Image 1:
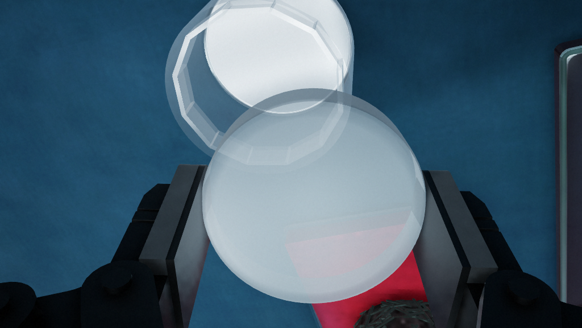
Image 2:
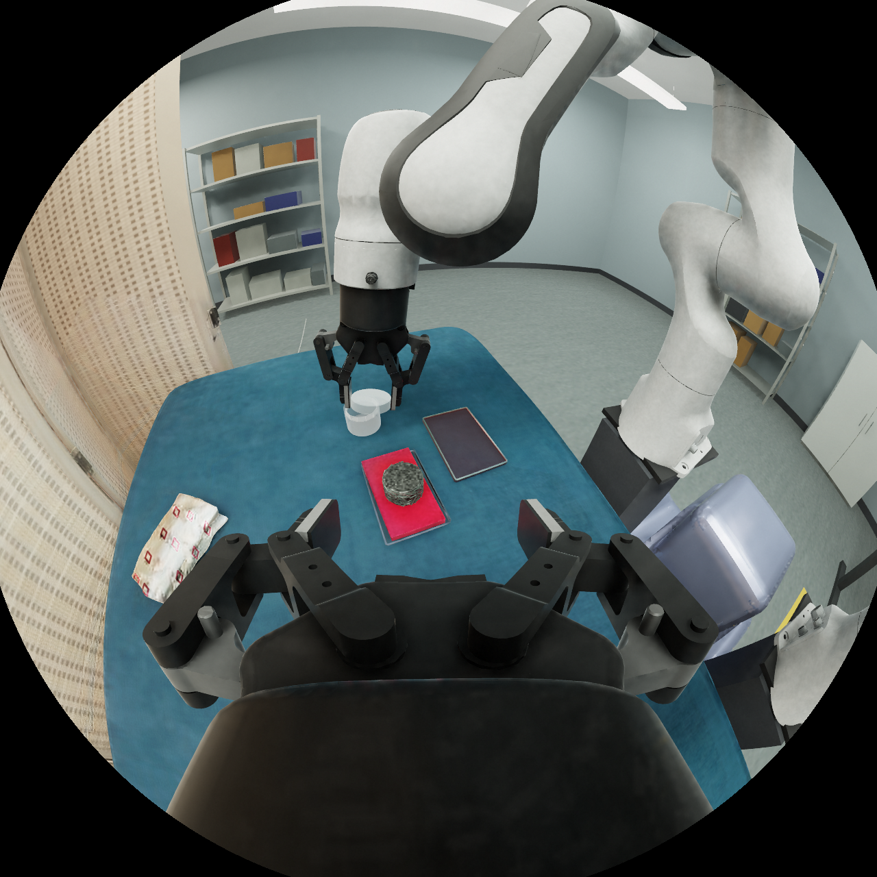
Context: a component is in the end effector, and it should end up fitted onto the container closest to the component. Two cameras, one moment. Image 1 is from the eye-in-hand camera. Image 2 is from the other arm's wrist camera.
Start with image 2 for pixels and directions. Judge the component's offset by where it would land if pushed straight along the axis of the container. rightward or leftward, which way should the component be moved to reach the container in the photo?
leftward
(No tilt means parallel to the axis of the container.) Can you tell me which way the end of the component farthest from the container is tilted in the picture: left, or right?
Right
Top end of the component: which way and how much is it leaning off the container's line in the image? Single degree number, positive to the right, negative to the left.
8°
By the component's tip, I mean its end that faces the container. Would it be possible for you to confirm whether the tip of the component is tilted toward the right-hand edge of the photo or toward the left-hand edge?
It is tilted toward the left-hand edge.
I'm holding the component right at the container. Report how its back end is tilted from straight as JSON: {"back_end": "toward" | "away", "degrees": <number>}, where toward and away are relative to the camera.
{"back_end": "away", "degrees": 12}
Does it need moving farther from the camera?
Yes.
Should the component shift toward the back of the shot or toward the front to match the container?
Toward the back
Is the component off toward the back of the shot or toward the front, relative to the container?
Toward the front
